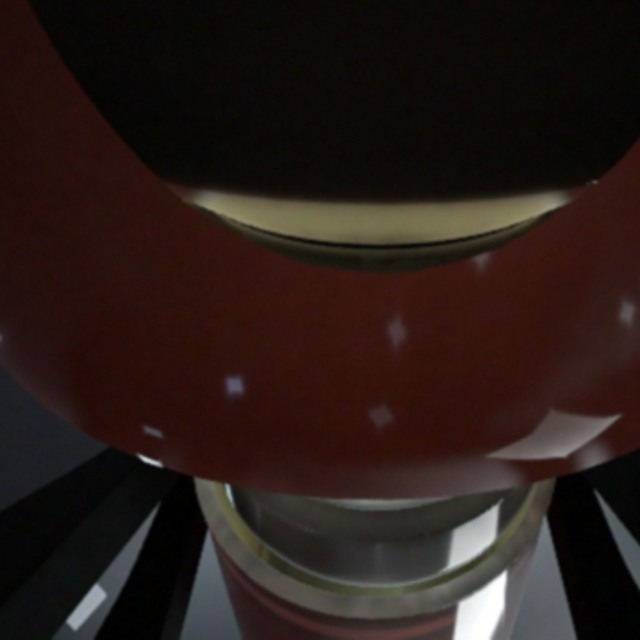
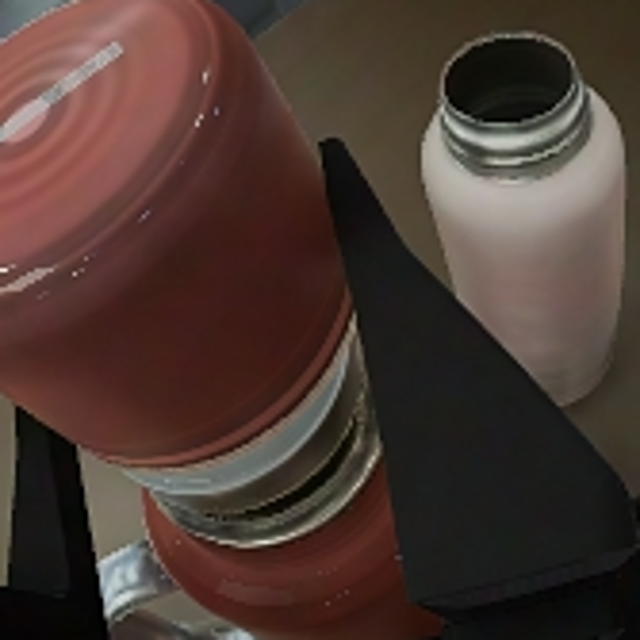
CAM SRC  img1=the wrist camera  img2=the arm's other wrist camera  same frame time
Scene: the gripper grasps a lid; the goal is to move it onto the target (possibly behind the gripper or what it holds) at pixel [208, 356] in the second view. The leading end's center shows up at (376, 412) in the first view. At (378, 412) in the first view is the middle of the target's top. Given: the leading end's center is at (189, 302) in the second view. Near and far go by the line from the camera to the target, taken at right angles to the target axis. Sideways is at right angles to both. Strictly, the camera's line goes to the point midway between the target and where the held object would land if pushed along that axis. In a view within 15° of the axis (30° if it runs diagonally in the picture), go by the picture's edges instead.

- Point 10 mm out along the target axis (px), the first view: (377, 448)
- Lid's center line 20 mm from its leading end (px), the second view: (133, 240)
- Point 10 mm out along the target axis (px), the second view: (184, 327)
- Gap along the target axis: 0.9 cm
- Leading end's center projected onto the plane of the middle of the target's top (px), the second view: (208, 328)
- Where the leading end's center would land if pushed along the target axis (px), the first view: (376, 380)
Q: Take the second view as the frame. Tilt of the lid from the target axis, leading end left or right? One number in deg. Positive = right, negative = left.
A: +2
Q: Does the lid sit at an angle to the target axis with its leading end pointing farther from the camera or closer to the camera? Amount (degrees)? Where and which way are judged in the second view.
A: 3° farther
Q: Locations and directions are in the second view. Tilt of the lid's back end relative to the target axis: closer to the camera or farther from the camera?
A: Closer
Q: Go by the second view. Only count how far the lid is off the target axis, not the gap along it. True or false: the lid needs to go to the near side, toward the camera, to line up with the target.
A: True
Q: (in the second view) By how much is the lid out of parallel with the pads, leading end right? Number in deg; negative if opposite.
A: 0
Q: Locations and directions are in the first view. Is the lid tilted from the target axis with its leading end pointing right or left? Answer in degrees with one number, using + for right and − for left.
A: -1
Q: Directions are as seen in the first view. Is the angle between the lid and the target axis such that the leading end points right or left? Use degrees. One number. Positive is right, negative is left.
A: -1
